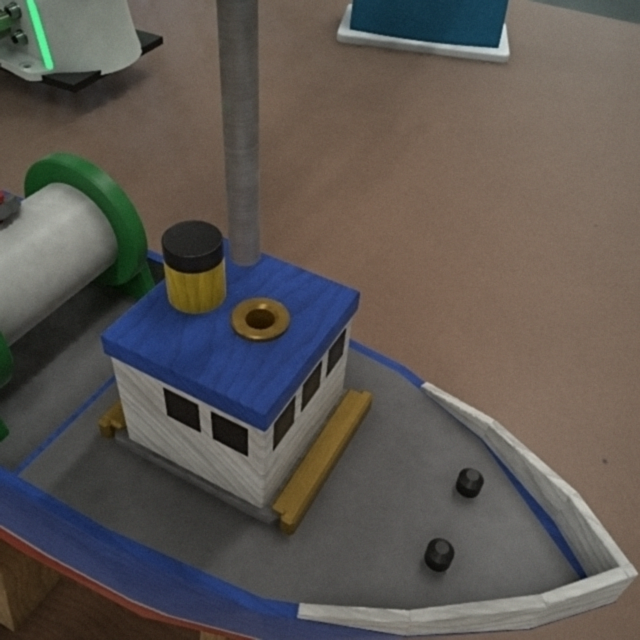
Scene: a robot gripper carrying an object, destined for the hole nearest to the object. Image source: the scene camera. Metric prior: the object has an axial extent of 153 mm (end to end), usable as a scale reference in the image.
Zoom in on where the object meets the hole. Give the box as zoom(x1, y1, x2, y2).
zoom(140, 140, 360, 360)
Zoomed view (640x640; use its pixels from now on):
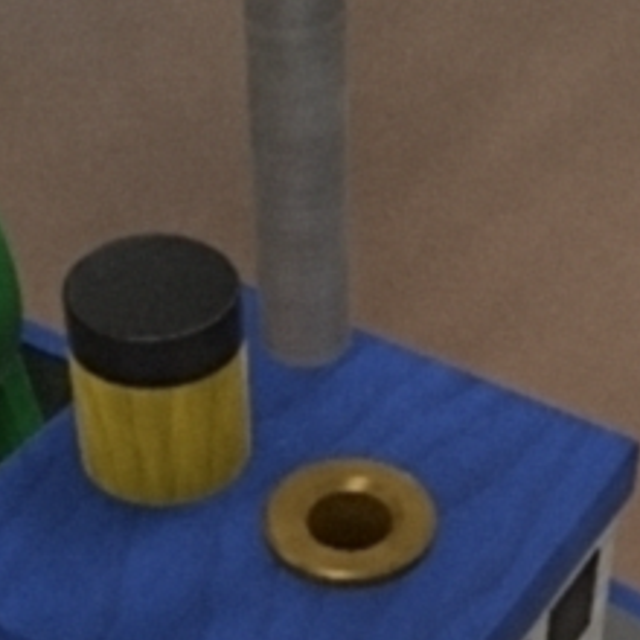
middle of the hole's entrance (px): (349, 513)
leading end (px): (306, 354)
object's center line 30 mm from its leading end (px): (296, 53)
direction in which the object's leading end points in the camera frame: [-0.05, 0.72, 0.69]
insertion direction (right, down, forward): [-0.07, 0.72, 0.69]
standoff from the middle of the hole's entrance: 22.2 mm
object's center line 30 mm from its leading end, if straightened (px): (301, 54)
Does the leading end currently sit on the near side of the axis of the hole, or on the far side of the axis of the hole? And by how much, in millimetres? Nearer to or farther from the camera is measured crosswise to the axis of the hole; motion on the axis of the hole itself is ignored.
near side, 2.7 mm
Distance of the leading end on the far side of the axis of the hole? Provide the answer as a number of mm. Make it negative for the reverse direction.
-2.7
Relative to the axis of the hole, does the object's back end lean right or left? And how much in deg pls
left, 1°
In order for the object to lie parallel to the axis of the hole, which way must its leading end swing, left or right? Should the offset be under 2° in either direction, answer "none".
none
